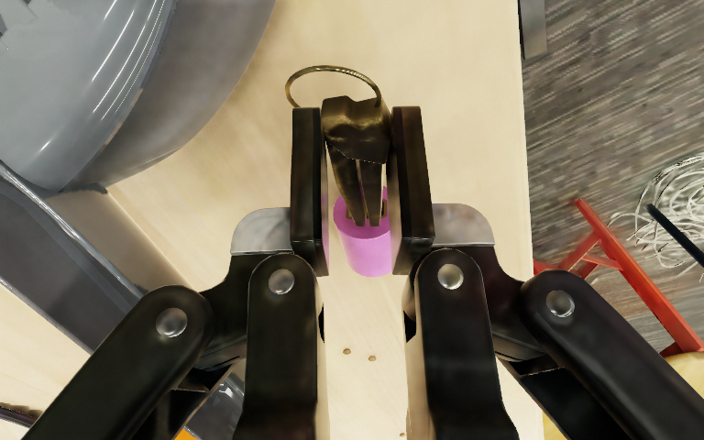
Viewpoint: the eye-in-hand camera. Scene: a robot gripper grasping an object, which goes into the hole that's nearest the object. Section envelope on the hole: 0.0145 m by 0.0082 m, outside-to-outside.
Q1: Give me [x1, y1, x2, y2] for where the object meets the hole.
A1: [310, 120, 460, 270]
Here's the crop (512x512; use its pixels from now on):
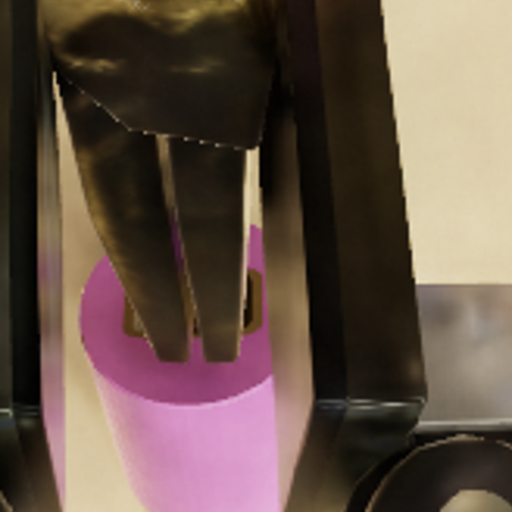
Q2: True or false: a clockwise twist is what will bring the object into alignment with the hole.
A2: False
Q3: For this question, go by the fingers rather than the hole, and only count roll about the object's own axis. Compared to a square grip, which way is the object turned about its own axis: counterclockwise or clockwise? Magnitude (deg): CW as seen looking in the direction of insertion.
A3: 9 degrees clockwise
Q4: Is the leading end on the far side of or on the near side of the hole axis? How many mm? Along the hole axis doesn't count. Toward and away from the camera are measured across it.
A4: 7 mm to the near side
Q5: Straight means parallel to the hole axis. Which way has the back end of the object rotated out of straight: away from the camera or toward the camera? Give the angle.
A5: Toward the camera, 7°
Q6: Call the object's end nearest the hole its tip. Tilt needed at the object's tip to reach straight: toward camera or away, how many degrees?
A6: Toward, 7°
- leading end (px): [197, 342]
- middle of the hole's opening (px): [192, 304]
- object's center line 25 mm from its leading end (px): [180, 237]
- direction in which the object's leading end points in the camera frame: [0.11, 0.42, 0.90]
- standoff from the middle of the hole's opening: 3 mm
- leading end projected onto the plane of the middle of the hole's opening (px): [199, 356]
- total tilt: 7 degrees
